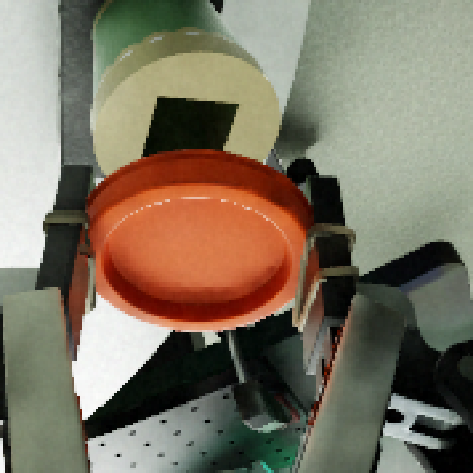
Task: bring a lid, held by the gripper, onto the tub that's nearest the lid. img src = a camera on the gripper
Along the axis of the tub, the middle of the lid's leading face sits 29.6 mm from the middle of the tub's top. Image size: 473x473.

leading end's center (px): [197, 239]
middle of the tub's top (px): [189, 134]
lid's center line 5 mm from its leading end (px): [196, 257]
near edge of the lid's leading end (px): [168, 150]
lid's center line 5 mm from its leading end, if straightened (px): [202, 256]
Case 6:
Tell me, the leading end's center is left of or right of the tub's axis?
left
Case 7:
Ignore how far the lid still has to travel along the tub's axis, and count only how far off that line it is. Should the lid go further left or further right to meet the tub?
right
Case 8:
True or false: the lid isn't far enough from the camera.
False
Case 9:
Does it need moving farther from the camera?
No.
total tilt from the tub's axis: 13.5°
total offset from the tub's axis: 7 mm
